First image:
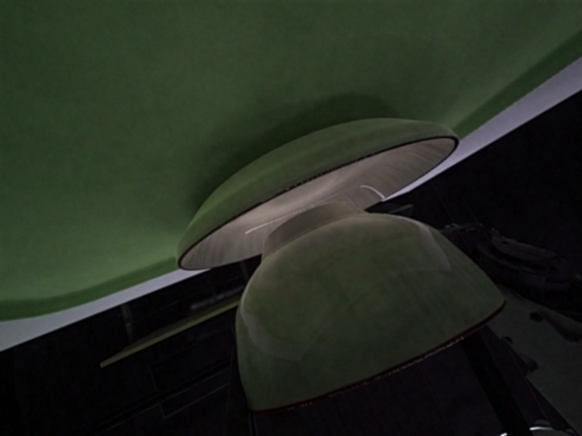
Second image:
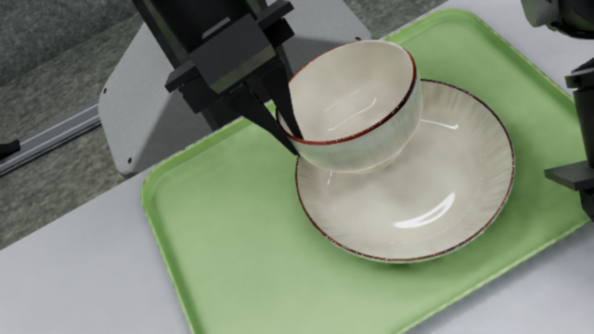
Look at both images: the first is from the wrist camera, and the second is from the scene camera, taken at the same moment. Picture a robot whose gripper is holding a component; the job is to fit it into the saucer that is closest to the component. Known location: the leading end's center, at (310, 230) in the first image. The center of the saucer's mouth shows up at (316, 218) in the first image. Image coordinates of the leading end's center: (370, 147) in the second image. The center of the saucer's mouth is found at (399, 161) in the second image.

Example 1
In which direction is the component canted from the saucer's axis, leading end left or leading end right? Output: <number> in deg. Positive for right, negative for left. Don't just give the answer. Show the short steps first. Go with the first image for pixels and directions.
Leading end at (310, 230)
50 mm back along its center line: (349, 315)
If it were straight, that would be at (347, 313)
The difference has a component of 1.5 px right
At about 1.92 px/mm, that's 1.5 / 1.92 = 0.8 mm
Its back end leans asin(0.8 / 50) = 1° that way, so its leading end points left
Final answer: -1

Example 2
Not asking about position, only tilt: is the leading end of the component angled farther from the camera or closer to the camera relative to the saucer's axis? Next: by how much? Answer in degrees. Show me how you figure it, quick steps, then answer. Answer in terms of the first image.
If it were straight, the component would be seen about 84° from end-on
It's seen about 70° from end-on
Its back end leans 84 - 70 = 14° closer to the camera, so its leading end points farther from the camera
Final answer: farther, 14 deg

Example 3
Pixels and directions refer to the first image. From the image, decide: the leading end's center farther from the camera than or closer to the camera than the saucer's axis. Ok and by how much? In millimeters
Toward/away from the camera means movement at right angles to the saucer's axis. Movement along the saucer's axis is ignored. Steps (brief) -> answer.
The first image: leading end at (310, 230), saucer at (316, 218)
The second image: leading end at (370, 147), saucer at (399, 161)
Let g be the gap along the axis, d the offset away from the first image's camera, and s the offset to the right in the first image
s ≈ -6.4 mm
In the first image it looks 4.5 mm out along the axis: 0.99 g + 0.14 d = 4.5
In the second image it looks -21.9 mm across the axis (right is positive): 0.7 d + 0.71 s = -21.9
Solving: g = 8.1 mm, d = -24.8 mm
Final answer: closer, 24.8 mm
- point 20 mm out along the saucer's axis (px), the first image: (328, 245)
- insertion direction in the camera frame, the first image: [-0.39, -0.90, 0.18]
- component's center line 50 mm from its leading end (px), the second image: (350, 105)
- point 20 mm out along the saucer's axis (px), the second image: (397, 147)
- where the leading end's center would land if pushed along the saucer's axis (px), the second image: (371, 152)
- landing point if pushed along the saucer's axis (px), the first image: (304, 217)

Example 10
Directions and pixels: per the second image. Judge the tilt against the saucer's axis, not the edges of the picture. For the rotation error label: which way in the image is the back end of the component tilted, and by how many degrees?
Left, 9°
